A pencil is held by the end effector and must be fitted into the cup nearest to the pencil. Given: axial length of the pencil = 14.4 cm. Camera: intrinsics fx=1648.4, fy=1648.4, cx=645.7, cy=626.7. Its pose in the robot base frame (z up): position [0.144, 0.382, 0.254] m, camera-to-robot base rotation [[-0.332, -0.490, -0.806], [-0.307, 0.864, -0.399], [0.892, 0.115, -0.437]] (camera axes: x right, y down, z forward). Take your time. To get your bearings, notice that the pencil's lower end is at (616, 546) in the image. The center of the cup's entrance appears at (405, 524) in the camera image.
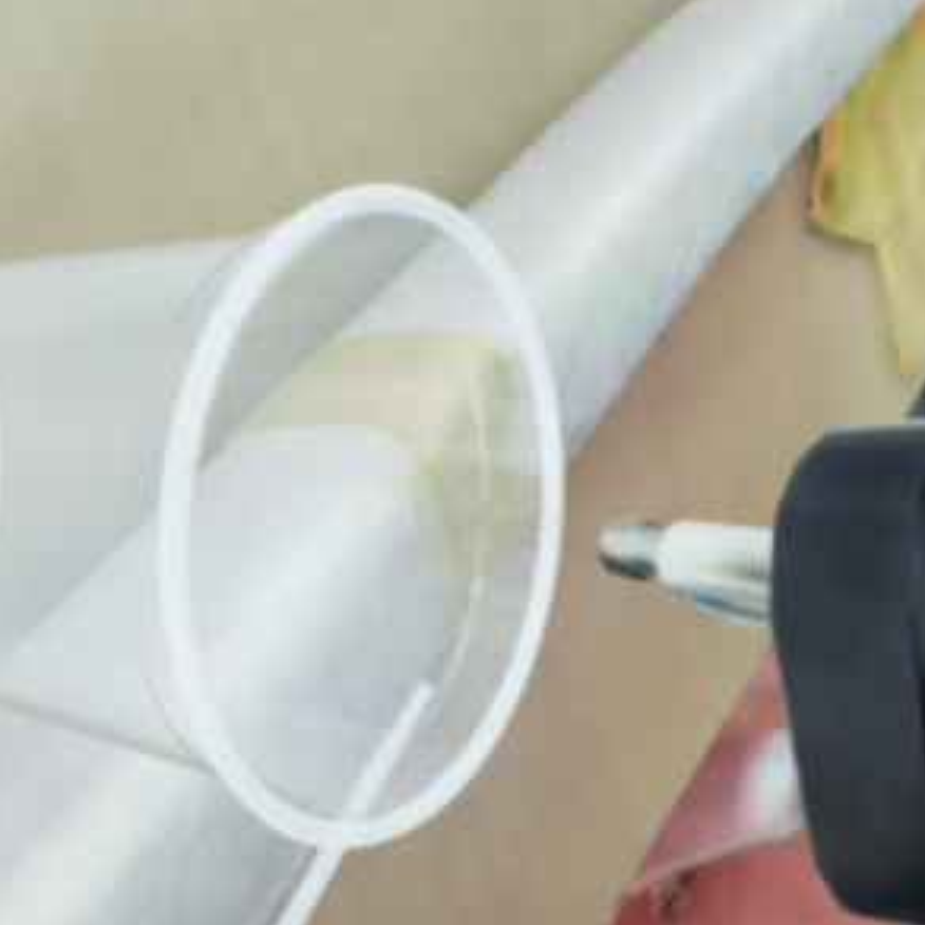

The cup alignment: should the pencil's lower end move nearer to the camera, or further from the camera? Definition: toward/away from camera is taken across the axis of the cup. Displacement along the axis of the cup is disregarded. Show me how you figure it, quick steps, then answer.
Leading end at (616, 546), cup at (405, 524)
Gap along the axis ≈ 30.2 mm
Pushed straight in, it lands at (433, 527)
Its miss has a component of 28.9 px further from the camera
Scale that way ≈ 3.93 px/mm
Offset = 28.9 / 3.93 = 7.4 mm
=> Nearer
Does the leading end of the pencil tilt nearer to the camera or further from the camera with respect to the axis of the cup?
Further
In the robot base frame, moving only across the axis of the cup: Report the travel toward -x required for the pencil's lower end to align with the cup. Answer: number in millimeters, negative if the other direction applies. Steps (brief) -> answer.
Move toward the bottom of the picture ≈ 0.0 mm, along [-0.49, 0.87, 0.00]
Move further from the camera ≈ -7.4 mm, along [-0.87, -0.49, 0.00]
x: 0.0 × -0.49 + -7.4 × -0.87 = 6.4 mm
=> -6.4
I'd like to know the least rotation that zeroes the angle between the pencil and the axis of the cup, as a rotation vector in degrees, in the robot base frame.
[9, -13, 0]
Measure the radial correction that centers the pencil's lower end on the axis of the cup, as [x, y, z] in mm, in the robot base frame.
[6.4, 3.6, 0.0]
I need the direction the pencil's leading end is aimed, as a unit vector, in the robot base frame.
[-0.23, -0.16, -0.96]
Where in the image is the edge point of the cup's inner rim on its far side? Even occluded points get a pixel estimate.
(553, 539)
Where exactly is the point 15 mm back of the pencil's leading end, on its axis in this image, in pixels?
(697, 557)
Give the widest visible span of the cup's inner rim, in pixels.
611
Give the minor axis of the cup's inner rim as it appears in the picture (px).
354
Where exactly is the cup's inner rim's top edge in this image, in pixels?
(435, 220)
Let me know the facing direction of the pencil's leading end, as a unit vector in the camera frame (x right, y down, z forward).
[-0.73, -0.13, 0.67]
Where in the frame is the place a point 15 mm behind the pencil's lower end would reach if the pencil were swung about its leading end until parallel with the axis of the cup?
(714, 556)
